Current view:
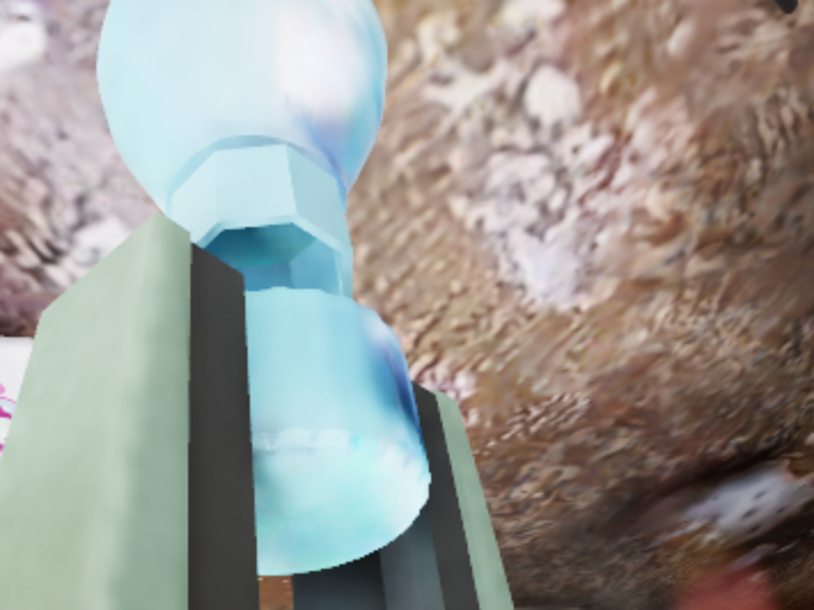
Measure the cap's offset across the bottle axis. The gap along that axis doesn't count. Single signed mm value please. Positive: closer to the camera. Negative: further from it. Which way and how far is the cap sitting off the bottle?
2.8
